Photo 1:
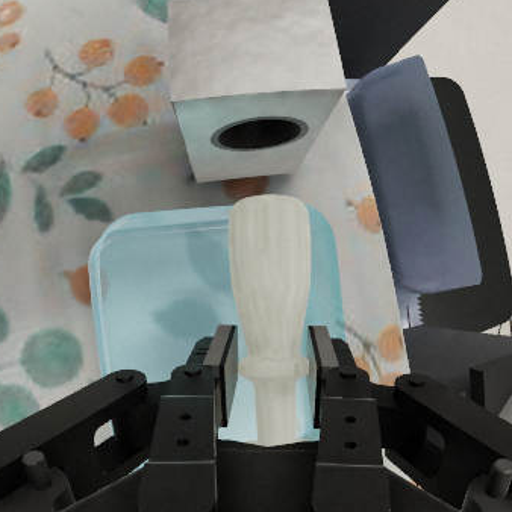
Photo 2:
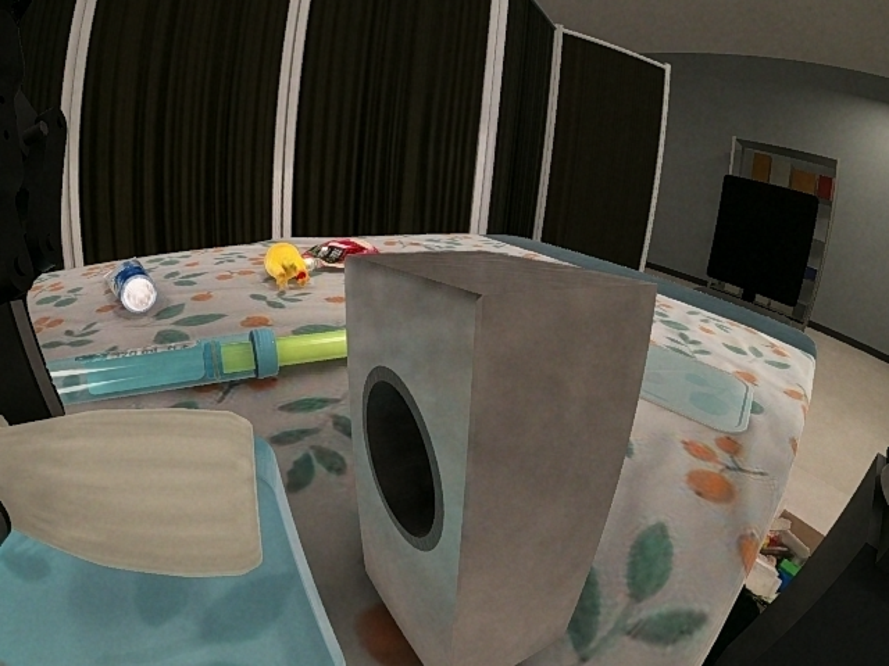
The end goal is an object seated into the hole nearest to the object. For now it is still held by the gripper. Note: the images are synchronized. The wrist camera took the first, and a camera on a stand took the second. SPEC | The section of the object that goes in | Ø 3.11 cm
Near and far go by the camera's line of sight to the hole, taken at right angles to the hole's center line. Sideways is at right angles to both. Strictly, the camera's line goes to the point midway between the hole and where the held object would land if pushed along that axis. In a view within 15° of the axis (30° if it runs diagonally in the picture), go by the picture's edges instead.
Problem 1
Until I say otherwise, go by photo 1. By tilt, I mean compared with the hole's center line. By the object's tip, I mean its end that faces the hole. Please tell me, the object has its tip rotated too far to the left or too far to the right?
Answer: Too far to the right.
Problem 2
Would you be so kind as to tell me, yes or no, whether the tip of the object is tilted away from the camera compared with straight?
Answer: Yes
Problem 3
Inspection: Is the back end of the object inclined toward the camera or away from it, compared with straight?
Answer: The back end is inclined 8° toward the camera.
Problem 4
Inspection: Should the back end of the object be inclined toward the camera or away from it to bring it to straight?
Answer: The back end should be inclined 8° away from the camera.
